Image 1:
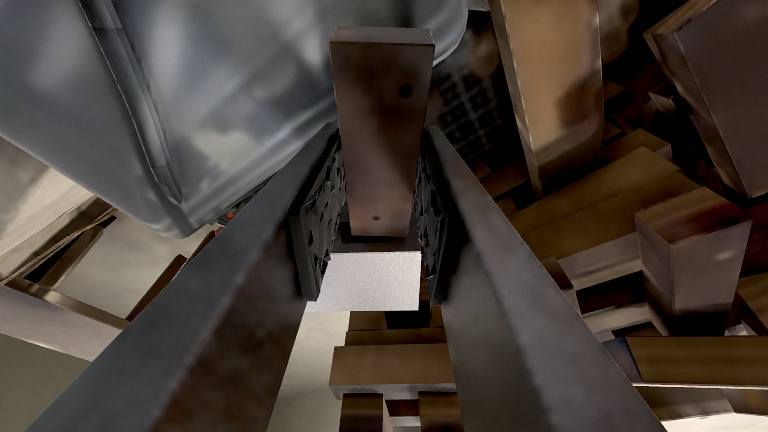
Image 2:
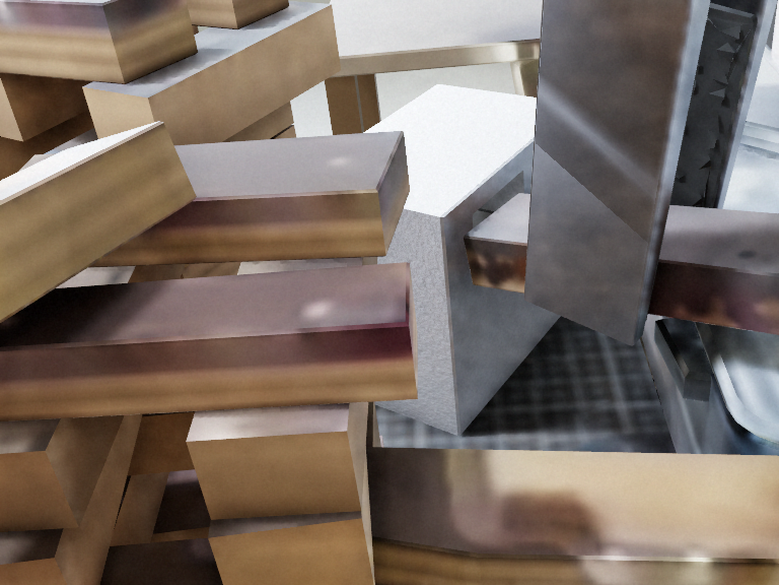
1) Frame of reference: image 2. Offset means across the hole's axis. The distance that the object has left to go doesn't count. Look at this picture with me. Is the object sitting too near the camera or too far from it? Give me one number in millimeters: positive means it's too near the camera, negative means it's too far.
+5.9 mm
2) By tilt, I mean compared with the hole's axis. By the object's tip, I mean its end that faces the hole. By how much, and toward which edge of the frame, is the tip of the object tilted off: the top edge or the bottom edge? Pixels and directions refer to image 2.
5.4° toward the bottom edge
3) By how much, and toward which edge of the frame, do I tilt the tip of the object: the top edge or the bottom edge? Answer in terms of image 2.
5.4° toward the top edge
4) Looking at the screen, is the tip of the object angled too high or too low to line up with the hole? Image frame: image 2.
Too low
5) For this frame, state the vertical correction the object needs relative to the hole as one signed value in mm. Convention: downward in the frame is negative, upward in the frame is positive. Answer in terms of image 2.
+4.7 mm
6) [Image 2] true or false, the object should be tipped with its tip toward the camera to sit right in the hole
true
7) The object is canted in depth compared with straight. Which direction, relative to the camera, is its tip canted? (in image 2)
Away from the camera
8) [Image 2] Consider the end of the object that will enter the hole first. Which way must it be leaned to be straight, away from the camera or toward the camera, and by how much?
Toward the camera, 8.5°
